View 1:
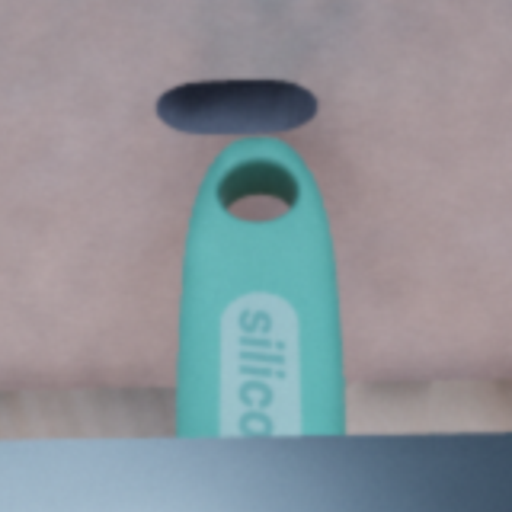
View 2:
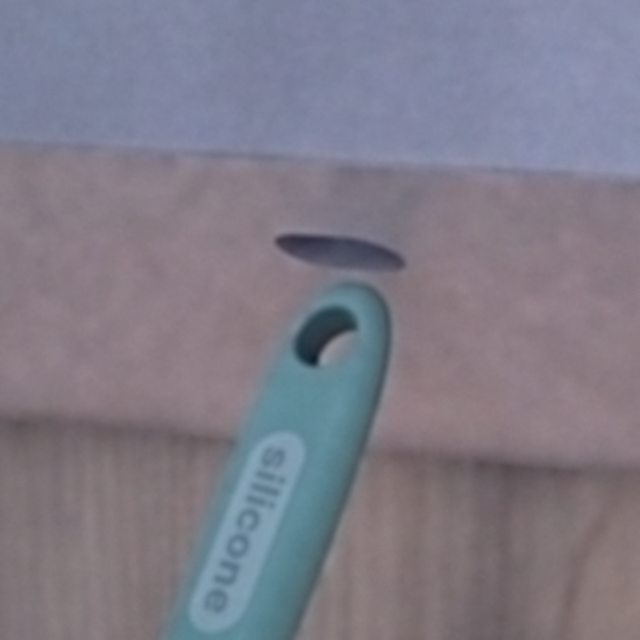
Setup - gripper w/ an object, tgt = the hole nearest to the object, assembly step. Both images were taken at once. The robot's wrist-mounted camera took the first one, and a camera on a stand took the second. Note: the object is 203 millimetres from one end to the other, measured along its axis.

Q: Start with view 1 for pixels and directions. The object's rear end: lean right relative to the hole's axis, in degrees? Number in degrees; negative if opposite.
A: 0
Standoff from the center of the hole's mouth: 2.6 mm
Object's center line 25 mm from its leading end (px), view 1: (260, 358)
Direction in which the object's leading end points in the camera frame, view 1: [-0.01, -0.79, 0.61]
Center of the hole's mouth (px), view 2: (340, 252)
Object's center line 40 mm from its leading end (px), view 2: (239, 611)
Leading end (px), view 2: (360, 285)
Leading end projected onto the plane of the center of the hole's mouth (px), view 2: (367, 264)

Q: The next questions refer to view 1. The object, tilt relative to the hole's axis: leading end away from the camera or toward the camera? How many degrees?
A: Away, 6 degrees

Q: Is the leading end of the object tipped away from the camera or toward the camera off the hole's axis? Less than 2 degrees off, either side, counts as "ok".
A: Away
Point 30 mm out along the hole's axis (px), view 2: (264, 507)
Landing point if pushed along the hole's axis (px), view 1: (257, 123)
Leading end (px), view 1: (257, 144)

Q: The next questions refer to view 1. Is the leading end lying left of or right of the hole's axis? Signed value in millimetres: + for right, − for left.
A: 2.0

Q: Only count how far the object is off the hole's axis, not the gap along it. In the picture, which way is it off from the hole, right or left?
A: right

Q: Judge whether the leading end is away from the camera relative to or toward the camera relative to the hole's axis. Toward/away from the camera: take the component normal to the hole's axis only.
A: Away
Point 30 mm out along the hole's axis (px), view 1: (240, 383)
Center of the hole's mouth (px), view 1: (236, 107)
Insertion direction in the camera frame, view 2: [0.27, -0.91, 0.33]
